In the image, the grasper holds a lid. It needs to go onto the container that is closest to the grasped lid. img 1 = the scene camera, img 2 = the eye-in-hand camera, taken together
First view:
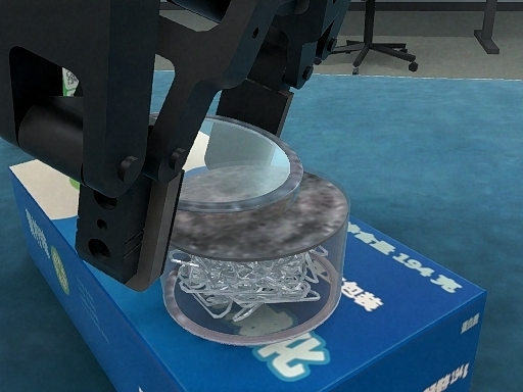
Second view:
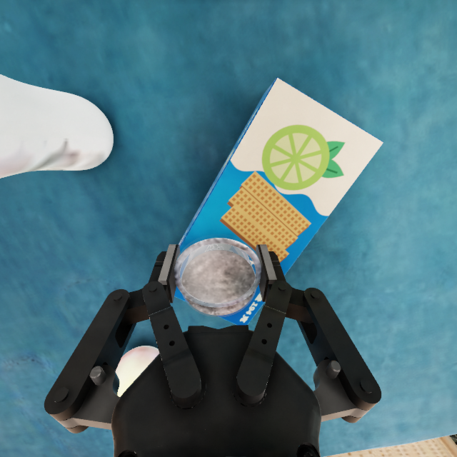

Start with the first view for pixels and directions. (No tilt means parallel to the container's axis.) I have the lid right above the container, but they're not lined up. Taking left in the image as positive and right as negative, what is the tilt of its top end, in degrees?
-10°
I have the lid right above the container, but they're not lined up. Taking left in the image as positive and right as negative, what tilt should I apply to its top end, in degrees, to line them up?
10°
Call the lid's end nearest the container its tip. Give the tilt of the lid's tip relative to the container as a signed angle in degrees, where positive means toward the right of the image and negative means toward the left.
-10°
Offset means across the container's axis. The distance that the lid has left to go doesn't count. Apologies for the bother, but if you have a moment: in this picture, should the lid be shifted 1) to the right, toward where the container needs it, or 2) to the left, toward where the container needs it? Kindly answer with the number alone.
1
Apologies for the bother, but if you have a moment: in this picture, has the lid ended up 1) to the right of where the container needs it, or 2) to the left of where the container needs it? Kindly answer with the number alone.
2
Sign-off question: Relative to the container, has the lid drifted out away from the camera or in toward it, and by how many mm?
Out away from the camera, 7.5 mm
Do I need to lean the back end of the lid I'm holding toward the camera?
No.
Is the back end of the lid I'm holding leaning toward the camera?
Yes.
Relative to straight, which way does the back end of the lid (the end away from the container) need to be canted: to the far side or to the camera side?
Far side
